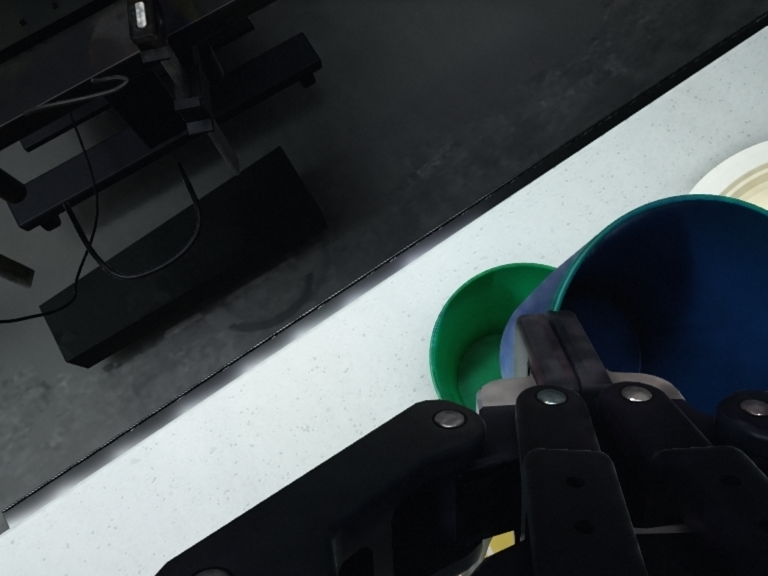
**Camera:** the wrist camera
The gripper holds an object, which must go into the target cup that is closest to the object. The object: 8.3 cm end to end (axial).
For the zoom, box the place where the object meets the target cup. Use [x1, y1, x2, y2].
[318, 126, 768, 576]
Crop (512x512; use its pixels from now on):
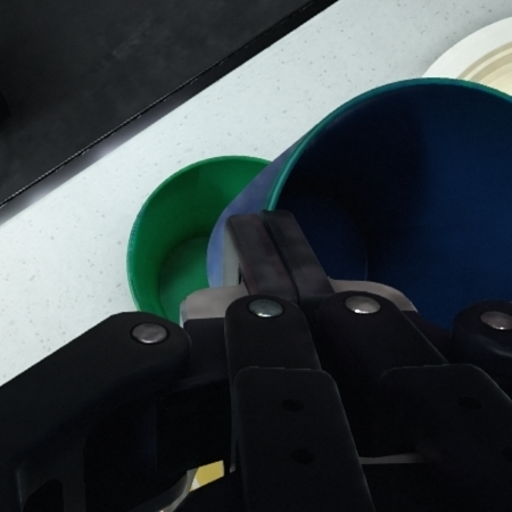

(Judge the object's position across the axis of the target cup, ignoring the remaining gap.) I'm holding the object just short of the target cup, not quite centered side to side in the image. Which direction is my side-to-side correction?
Leftward.

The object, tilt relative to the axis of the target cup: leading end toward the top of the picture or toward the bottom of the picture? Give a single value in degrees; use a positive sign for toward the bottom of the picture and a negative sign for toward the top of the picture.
-9

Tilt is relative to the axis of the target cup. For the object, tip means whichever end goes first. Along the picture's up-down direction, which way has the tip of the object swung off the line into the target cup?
Upward

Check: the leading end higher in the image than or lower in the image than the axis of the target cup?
Lower

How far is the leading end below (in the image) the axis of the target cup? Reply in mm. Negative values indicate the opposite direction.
6.1

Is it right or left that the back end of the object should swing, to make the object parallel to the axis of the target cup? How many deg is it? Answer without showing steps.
Left, 10 degrees

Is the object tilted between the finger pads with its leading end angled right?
No
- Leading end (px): [288, 263]
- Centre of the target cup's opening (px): [238, 262]
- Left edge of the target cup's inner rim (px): [130, 263]
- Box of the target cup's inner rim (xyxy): [131, 159, 347, 373]
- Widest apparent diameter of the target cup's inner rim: 220 px
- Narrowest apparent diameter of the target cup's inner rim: 209 px

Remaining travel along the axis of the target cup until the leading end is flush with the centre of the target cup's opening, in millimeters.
Hard to tell when looking along the axis: probably 17 to 47 mm. A look from the side would settle it.
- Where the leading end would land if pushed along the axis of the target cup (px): [264, 280]
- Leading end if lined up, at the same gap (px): [258, 244]
